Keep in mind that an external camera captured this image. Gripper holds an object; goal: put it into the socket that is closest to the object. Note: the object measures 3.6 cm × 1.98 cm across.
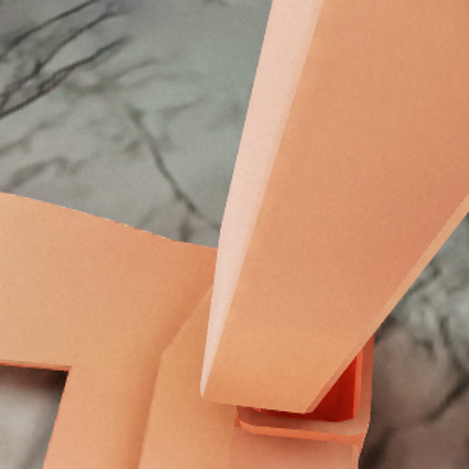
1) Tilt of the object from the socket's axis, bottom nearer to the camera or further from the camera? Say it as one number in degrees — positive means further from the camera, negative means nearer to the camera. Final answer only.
-1
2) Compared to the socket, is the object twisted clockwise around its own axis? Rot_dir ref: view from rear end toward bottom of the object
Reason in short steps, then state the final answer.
Across its bottom, its midline runs from (211, 304) to (318, 319)
Matched to the socket, that would run from (211, 301) to (318, 322)
So it's rolled about 3° anticlockwise
Answer: no
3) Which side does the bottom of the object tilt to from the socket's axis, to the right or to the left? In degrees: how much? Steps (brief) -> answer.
Bottom at (265, 312)
50 mm back along its center line: (343, 124)
If it were straight, that would be at (240, 128)
The difference has a component of 102.5 px to the right
At about 8.65 px/mm, that's 102.5 / 8.65 = 11.8 mm
Its rear end leans asin(11.8 / 50) = 14° that way, so its bottom points to the left
Answer: 14° left
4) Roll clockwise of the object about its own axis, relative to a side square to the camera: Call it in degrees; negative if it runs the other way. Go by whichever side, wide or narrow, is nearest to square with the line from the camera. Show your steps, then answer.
Across its bottom, its midline runs from (211, 304) to (318, 319)
Square to the camera, that would run from (214, 291) to (316, 332)
So it's rolled about 16° anticlockwise
Answer: -16
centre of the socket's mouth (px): (311, 325)
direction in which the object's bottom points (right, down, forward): [-0.20, 0.49, 0.85]
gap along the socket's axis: 7.9 mm
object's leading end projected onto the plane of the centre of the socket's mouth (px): (267, 329)
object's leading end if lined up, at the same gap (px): (311, 308)
